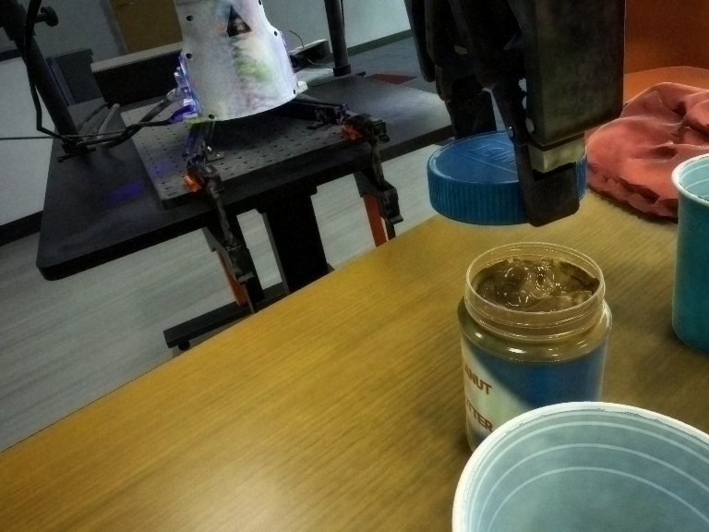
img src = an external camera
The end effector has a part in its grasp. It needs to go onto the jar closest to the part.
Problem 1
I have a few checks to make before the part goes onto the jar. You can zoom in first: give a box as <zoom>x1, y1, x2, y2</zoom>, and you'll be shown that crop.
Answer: <zoom>360, 80, 650, 370</zoom>
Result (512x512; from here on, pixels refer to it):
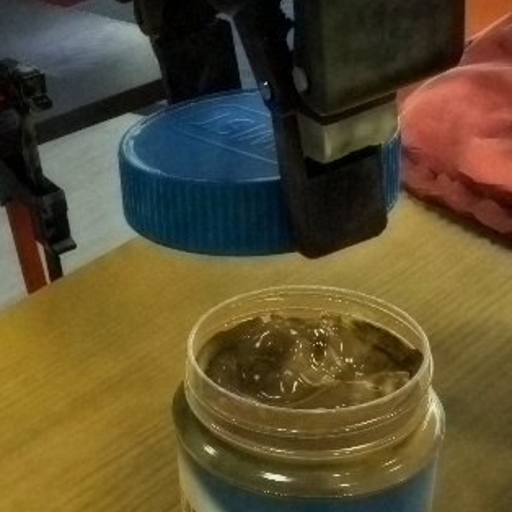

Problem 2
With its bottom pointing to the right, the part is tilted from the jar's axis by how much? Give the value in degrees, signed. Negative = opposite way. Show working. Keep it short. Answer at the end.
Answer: Bottom at [254, 196]
10 mm back along its center line: [253, 162]
If it were straight, that would be at [254, 162]
The difference has a component of 0.7 px to the left
At about 3.86 px/mm, that's 0.7 / 3.86 = 0.2 mm
Its rear end leans asin(0.2 / 10) = 1° that way, so its bottom points to the right
Final answer: 1

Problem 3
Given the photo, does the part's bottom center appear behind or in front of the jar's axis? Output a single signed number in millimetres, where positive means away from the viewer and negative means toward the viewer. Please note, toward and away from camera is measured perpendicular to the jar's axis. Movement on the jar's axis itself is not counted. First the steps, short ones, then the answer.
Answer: Bottom at [254, 196], jar at [303, 342]
Gap along the axis ≈ 37.6 mm
Pushed straight on, it lands at [256, 311]
Its miss has a component of 30.3 px away from the viewer
Scale that way ≈ 1.87 px/mm
Offset = 30.3 / 1.87 = 16.2 mm
Final answer: 16.2
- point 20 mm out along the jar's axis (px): [304, 279]
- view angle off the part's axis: 66 degrees
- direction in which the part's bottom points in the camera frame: [0.18, 0.84, 0.51]
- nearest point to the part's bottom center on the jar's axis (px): [306, 220]
